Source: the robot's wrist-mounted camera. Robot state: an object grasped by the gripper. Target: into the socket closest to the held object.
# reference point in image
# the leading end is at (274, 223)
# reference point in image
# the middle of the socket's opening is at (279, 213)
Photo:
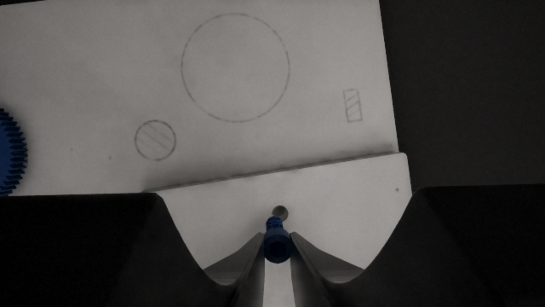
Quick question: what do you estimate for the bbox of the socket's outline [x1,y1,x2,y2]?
[271, 205, 288, 222]

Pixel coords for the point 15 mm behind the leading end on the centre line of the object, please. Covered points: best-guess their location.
(275, 235)

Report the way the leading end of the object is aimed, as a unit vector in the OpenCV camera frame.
[-0.05, -0.14, 0.99]

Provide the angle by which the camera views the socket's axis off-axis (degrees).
14°

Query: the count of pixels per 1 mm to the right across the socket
1.8

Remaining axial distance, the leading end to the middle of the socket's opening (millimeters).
Hard to tell when looking along the axis: roughly 2 to 20 mm. A look from the side would settle it.

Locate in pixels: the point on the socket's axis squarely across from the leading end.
(282, 220)

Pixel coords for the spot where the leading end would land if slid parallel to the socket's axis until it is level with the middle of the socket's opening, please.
(272, 216)

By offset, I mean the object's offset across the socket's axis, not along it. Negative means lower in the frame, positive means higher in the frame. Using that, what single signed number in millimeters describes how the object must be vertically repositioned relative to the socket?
+1.5 mm

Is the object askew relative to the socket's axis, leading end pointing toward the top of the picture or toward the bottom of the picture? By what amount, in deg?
Up, 7°

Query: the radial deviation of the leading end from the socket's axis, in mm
4.5 mm
